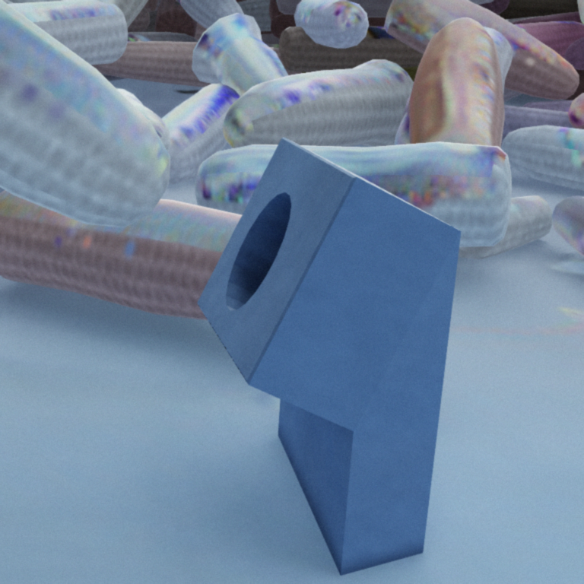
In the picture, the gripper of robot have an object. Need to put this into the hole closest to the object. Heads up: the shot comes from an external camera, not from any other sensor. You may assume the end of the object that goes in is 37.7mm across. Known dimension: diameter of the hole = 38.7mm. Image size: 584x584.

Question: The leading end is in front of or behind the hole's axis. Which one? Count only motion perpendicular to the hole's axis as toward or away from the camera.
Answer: behind

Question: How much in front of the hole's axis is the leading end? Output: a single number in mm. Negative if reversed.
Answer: -2

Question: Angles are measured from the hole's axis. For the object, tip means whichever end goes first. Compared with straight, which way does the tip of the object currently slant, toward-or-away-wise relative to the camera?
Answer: Toward the camera

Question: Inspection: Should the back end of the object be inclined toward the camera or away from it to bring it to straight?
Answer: The back end should be inclined 6° toward the camera.

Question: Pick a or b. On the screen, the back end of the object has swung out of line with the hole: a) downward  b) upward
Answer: b

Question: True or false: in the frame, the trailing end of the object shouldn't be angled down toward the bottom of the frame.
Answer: False
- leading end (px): [158, 199]
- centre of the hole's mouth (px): [257, 251]
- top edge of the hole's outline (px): [286, 192]
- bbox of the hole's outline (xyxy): [226, 192, 290, 310]
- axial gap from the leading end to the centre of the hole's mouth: 34 mm
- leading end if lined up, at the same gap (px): [157, 203]
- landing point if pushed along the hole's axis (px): [257, 247]
